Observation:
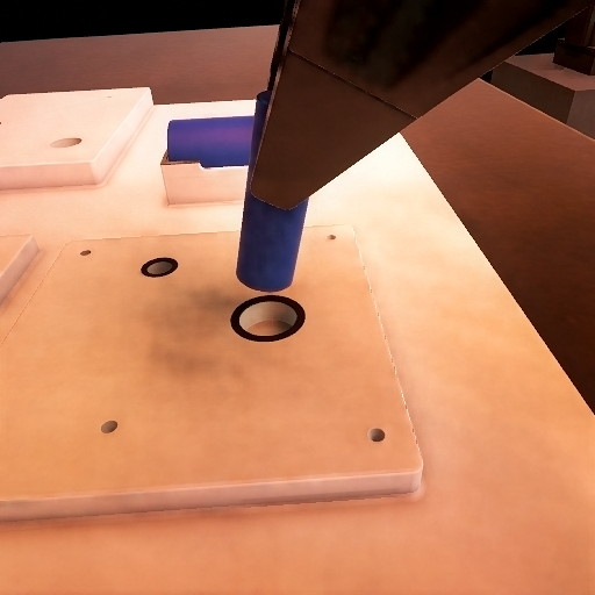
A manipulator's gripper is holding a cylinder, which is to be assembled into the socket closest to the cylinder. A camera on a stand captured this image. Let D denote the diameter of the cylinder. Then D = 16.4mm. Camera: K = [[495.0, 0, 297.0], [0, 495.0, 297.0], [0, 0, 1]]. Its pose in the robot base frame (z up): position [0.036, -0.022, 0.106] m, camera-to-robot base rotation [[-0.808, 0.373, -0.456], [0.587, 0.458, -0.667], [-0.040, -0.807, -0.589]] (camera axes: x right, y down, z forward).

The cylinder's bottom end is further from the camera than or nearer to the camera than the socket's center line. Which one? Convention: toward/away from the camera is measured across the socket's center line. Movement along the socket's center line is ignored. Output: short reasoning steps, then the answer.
Leading end at [264, 276], socket at [267, 317]
Gap along the axis ≈ 12.6 mm
Pushed straight in, it lands at [267, 311]
Its miss has a component of 5.7 px further from the camera
Scale that way ≈ 2.05 px/mm
Offset = 5.7 / 2.05 = 2.8 mm
=> Further

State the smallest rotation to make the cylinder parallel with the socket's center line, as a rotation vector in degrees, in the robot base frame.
[6, 10, 0]

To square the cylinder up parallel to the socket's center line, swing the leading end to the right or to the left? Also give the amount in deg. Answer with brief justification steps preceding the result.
Leading end at [264, 276]
20 mm back along its center line: [274, 213]
If it were straight, that would be at [258, 213]
The difference has a component of 15.8 px to the right
At about 3.82 px/mm, that's 15.8 / 3.82 = 4.1 mm
Its rear end leans asin(4.1 / 20) = 12° that way, so its leading end points to the left
=> 12° right

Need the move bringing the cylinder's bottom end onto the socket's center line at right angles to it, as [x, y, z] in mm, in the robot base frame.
[1.5, 2.3, 0.0]

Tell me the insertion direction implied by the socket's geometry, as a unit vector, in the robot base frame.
[0.00, 0.00, -1.00]

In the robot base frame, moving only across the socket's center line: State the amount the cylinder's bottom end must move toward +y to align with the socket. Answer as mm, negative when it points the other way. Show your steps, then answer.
Move to the right ≈ -0.1 mm, along [-0.87, 0.50, 0.00]
Move further from the camera ≈ -2.8 mm, along [-0.50, -0.87, 0.00]
y: -0.1 × 0.5 + -2.8 × -0.87 = 2.4 mm
=> 2.4
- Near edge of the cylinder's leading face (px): [266, 293]
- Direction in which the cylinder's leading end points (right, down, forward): [-0.17, 0.80, 0.57]
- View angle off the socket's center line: 52°
